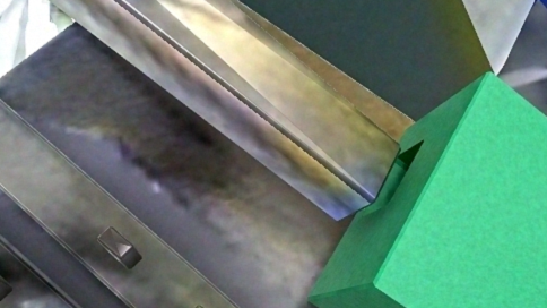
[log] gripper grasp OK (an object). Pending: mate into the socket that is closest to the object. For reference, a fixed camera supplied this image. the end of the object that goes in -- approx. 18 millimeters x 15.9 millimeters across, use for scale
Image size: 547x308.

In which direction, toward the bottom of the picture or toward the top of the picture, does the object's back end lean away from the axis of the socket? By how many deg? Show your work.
Leading end at (371, 185)
50 mm back along its center line: (190, 40)
If it were straight, that would be at (185, 51)
The difference has a component of 12.2 px toward the top of the picture
At about 4.76 px/mm, that's 12.2 / 4.76 = 2.6 mm
Its back end leans asin(2.6 / 50) = 3° that way, so its leading end points toward the bottom of the picture
Answer: 3° up
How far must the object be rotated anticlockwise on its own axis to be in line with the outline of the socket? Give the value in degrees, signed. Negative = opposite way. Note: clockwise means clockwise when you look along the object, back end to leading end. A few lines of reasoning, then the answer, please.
Across its leading end, its midline runs from (356, 215) to (385, 157)
Matched to the socket, that would run from (352, 216) to (389, 155)
So it's rolled about 11° anticlockwise
Answer: -11
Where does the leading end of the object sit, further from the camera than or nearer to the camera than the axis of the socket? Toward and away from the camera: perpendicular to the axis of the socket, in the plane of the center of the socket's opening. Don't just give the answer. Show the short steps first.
Leading end at (371, 185), socket at (391, 179)
Gap along the axis ≈ 3.7 mm
Pushed straight in, it lands at (384, 194)
Its miss has a component of 3.0 px nearer to the camera
Scale that way ≈ 0.96 px/mm
Offset = 3.0 / 0.96 = 3.1 mm
Answer: Nearer
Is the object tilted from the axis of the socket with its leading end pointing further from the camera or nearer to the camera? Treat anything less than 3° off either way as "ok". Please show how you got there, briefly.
Leading end at (371, 185)
50 mm back along its center line: (190, 40)
If it were straight, that would be at (185, 51)
The difference has a component of 3.5 px nearer to the camera
At about 0.79 px/mm, that's 3.5 / 0.79 = 4.4 mm
Its back end leans asin(4.4 / 50) = 5° that way, so its leading end points further from the camera
Answer: Further
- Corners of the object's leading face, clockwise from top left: (367, 168), (405, 145), (376, 204), (338, 224)
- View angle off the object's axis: 73°
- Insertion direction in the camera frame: [0.79, 0.57, 0.20]
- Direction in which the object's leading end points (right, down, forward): [0.75, 0.60, 0.29]
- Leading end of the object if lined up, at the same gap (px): (379, 170)
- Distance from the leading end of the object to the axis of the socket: 5.0 mm
